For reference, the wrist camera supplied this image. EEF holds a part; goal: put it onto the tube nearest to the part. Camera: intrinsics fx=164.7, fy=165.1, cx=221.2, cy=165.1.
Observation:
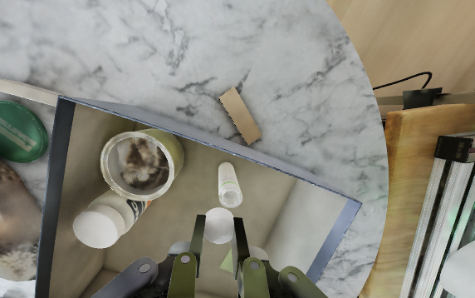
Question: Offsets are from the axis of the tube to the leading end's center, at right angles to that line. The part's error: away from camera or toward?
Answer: Away from the camera.
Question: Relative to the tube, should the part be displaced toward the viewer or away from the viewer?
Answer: Toward the viewer
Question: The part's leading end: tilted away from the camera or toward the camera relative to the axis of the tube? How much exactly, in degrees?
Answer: 1° away
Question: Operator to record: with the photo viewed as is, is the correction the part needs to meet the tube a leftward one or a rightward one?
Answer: Rightward
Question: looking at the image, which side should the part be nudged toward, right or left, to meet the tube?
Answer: right
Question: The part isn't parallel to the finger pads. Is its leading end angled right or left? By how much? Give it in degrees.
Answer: 1° left
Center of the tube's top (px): [230, 198]
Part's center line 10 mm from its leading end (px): [219, 228]
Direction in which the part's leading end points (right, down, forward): [-0.03, -0.27, 0.96]
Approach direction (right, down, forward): [-0.02, -0.29, 0.96]
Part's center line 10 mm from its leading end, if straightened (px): [219, 228]
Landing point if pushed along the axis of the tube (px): [218, 200]
